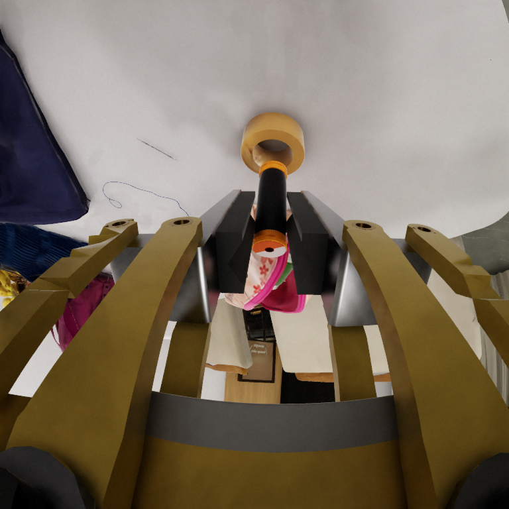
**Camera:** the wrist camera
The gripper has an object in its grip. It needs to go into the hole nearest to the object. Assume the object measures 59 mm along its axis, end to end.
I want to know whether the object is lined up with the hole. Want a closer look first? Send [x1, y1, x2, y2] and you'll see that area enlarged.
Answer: [180, 100, 350, 270]
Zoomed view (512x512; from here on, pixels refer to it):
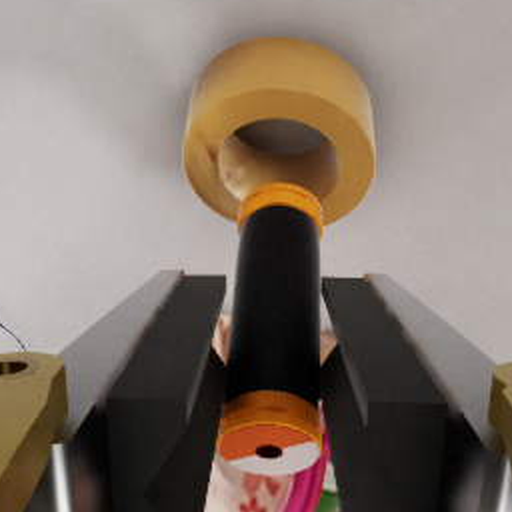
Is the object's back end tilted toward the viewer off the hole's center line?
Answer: Yes
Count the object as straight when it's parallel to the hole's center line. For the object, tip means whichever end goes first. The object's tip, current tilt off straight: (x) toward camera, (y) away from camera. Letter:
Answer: y
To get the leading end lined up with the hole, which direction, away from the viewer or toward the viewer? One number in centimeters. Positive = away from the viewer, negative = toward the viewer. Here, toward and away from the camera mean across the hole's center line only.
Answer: 0.0
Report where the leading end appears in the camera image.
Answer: (280, 212)
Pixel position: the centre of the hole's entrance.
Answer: (279, 167)
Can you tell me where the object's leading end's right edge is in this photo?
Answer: (322, 215)
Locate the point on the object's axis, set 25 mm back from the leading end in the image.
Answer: (276, 299)
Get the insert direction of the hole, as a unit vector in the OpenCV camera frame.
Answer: [0.07, -0.91, 0.42]
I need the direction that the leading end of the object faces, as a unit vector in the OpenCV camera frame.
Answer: [0.08, -0.88, 0.48]
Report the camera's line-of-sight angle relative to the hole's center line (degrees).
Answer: 42°
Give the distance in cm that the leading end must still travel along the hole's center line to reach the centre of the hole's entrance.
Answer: 1.4 cm
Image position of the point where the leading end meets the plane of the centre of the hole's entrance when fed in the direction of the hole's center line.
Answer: (282, 168)
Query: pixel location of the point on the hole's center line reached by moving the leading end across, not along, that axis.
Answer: (277, 211)
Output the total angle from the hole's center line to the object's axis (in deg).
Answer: 4°
